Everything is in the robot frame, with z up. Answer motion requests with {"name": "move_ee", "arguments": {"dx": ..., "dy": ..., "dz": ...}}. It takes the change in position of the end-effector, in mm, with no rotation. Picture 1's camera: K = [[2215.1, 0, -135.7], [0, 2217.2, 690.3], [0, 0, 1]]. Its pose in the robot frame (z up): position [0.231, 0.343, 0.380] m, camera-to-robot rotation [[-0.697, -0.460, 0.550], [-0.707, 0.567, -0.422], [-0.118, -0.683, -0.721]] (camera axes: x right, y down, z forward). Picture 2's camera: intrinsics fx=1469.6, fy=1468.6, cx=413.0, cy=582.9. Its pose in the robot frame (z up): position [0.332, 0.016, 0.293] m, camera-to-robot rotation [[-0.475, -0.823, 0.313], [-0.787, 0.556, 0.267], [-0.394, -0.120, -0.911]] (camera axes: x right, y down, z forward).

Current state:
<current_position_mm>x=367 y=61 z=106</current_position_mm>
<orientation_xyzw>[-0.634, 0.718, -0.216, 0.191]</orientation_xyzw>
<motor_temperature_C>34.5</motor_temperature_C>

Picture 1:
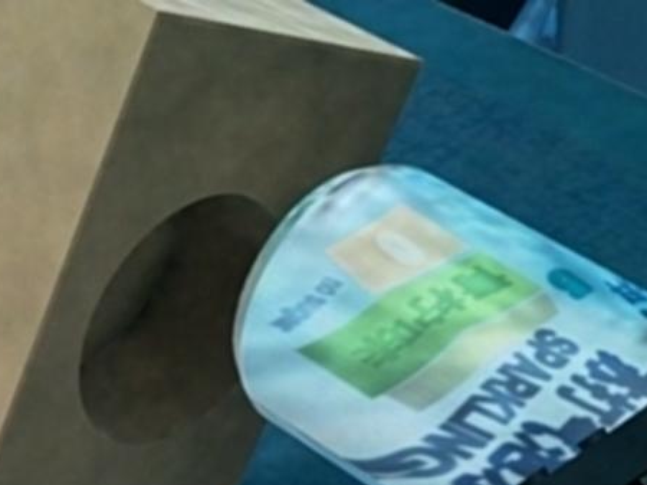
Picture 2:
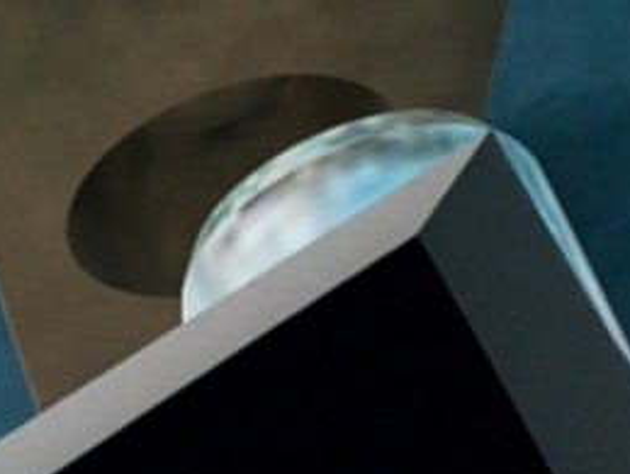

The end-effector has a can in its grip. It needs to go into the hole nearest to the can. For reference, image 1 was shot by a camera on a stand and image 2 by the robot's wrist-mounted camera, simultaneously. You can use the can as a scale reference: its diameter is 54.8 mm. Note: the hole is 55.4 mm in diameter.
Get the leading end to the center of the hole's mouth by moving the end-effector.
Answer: {"name": "move_ee", "arguments": {"dx": 22, "dy": 15, "dz": -11}}
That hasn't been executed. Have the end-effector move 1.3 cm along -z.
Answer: {"name": "move_ee", "arguments": {"dx": 0, "dy": 0, "dz": -13}}
